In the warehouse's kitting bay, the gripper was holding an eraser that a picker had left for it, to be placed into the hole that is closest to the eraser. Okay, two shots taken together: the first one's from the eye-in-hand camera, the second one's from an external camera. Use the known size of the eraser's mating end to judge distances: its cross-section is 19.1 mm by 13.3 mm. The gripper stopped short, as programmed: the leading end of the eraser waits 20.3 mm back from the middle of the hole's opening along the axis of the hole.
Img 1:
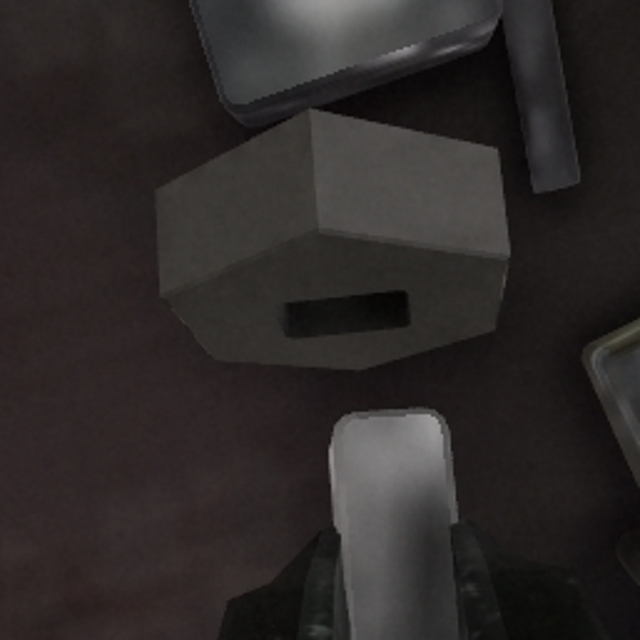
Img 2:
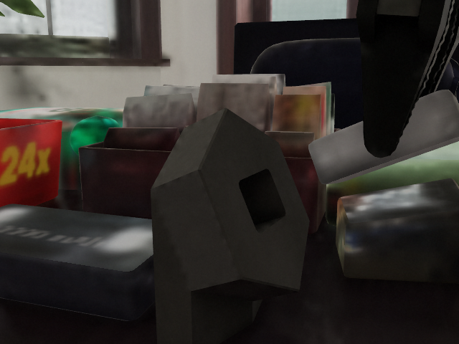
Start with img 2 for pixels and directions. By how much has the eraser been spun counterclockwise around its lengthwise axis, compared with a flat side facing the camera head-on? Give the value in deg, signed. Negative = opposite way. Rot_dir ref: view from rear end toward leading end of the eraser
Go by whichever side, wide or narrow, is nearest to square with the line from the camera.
-6.8
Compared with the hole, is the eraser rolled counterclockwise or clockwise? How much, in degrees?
clockwise, 10.1°
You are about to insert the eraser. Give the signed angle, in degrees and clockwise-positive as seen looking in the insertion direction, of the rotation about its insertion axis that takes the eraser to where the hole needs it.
-10.1°
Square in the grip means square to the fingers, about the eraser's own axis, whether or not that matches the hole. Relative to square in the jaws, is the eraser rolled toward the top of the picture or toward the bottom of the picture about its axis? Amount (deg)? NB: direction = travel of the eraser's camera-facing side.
up, 7.7°
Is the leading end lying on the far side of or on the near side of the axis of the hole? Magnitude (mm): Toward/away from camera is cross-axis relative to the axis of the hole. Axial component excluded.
far side, 5.6 mm
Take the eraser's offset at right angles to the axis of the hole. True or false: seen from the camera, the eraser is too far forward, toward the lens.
False
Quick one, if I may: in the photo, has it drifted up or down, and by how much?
Up, 4.3 mm
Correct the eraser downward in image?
Yes
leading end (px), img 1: [385, 418]
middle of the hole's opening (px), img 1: [344, 316]
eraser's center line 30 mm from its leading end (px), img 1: [401, 596]
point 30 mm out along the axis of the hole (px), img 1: [357, 481]
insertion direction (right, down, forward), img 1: [-0.08, -0.98, 0.16]
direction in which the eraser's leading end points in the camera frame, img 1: [-0.08, -0.98, 0.18]
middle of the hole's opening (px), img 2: [263, 199]
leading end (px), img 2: [321, 164]
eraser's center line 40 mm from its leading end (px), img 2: [454, 115]
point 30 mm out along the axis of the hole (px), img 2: [349, 169]
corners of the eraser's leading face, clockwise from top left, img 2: [303, 144], [324, 145], [337, 183], [317, 186]
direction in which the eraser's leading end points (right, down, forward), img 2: [-0.79, 0.33, 0.52]
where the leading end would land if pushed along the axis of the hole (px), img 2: [266, 184]
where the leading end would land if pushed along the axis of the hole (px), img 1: [375, 304]
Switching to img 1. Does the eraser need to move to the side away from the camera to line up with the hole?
Yes
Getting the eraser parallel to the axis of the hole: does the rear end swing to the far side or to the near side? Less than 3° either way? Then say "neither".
neither
